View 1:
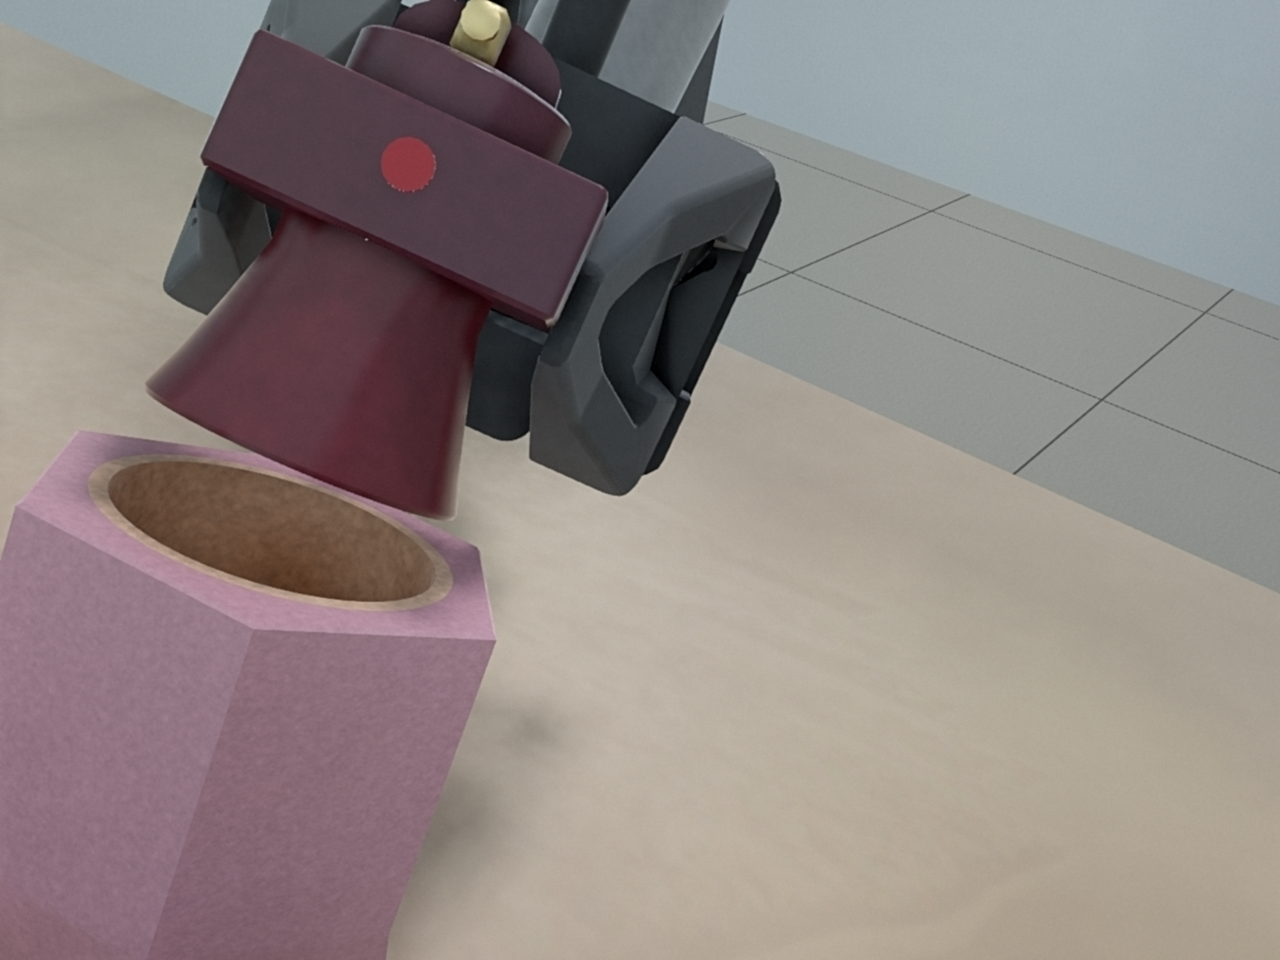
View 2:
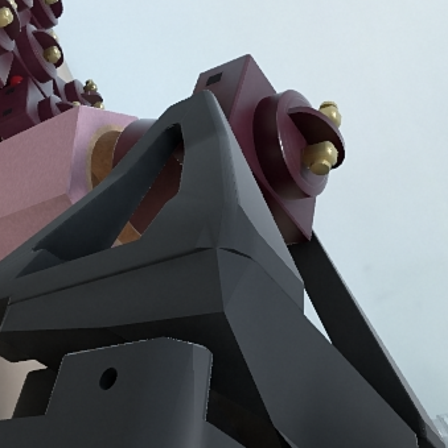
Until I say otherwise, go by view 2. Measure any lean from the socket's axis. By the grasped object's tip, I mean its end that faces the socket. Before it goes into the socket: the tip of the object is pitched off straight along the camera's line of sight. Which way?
Away from the lens
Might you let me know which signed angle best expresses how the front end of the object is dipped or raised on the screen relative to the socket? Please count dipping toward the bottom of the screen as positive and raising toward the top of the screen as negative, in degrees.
-3°
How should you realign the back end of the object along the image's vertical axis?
Tilt it up
